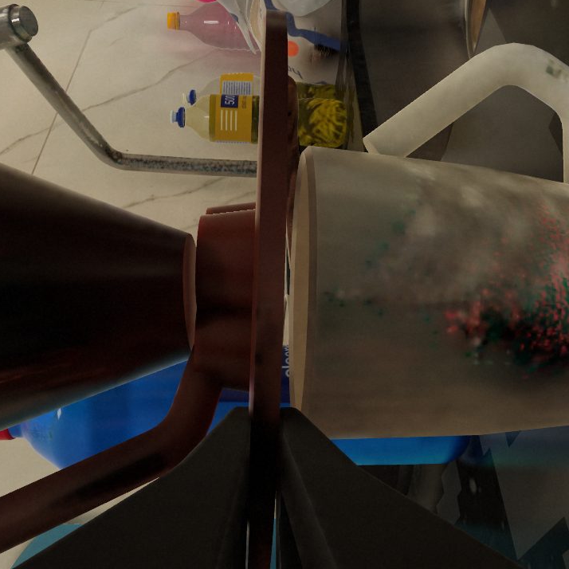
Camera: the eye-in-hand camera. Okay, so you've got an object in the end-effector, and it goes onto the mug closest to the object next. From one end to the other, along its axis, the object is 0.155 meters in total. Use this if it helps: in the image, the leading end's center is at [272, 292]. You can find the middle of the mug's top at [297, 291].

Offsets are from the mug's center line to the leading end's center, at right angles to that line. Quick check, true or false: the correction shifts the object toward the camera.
False
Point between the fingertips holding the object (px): [263, 438]
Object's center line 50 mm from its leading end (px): [71, 286]
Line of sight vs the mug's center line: 86.1°
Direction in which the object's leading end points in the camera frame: [1.00, 0.03, 0.07]
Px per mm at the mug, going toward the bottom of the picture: 3.3
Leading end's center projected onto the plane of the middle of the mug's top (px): [304, 293]
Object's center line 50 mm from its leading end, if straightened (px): [71, 287]
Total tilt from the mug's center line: 0.2°
